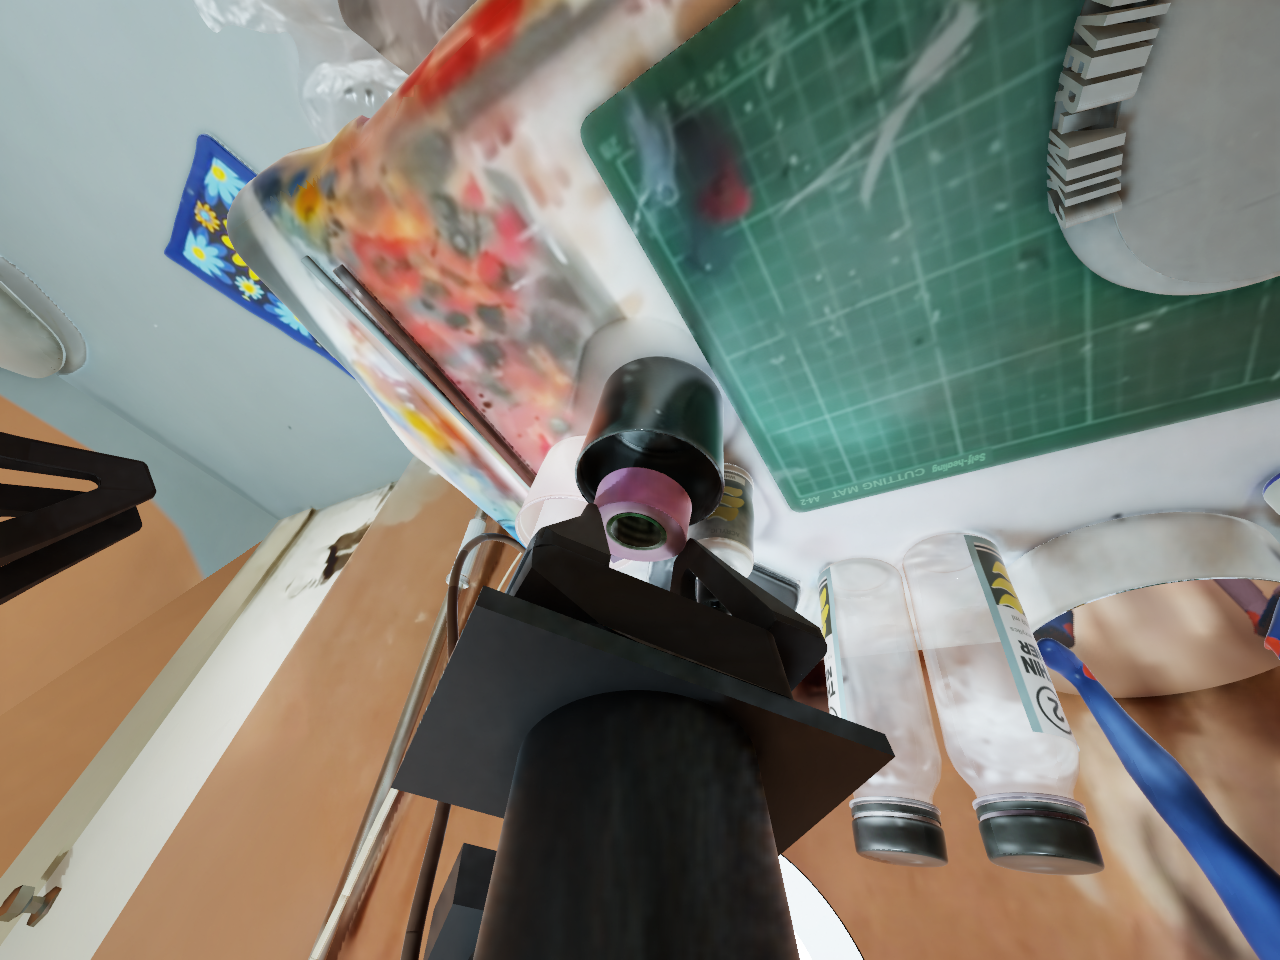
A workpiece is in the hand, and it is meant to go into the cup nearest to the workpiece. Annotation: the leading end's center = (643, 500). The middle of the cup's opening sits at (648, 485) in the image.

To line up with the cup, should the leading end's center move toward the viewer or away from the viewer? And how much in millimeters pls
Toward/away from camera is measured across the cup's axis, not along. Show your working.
Leading end at (643, 500), cup at (648, 485)
Gap along the axis ≈ 4.4 mm
Pushed straight in, it lands at (645, 492)
Its miss has a component of 7.7 px away from the viewer
Scale that way ≈ 1.5 px/mm
Offset = 7.7 / 1.5 = 5.1 mm
So: Toward, 5.1 mm
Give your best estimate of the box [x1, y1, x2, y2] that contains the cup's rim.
[577, 431, 721, 529]
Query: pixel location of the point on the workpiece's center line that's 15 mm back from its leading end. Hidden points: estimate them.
(637, 528)
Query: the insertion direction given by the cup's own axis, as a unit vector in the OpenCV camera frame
[0.14, -0.73, 0.67]
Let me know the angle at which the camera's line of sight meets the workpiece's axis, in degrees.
51°
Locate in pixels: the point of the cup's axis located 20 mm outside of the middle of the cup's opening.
(641, 521)
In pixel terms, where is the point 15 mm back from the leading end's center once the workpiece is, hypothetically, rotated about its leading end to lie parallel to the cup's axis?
(638, 527)
